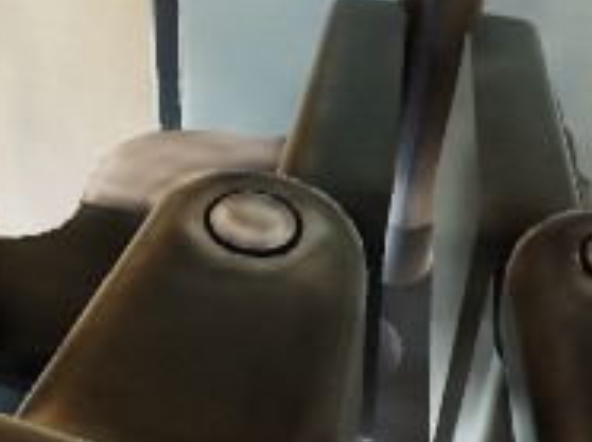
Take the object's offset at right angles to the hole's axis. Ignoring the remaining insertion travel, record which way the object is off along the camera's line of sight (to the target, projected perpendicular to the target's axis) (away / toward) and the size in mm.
Away, 2 mm

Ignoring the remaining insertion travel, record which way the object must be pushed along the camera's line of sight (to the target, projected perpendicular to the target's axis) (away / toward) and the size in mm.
Toward, 2 mm

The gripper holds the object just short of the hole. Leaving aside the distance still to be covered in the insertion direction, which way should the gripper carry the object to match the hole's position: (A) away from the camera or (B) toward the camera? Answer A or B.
B

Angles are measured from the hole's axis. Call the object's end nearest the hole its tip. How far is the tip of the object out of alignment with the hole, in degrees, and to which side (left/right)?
11 degrees, left

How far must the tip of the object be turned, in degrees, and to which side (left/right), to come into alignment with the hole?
11 degrees, right

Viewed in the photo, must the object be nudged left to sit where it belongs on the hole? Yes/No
Yes

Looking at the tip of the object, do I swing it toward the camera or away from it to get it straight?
Away
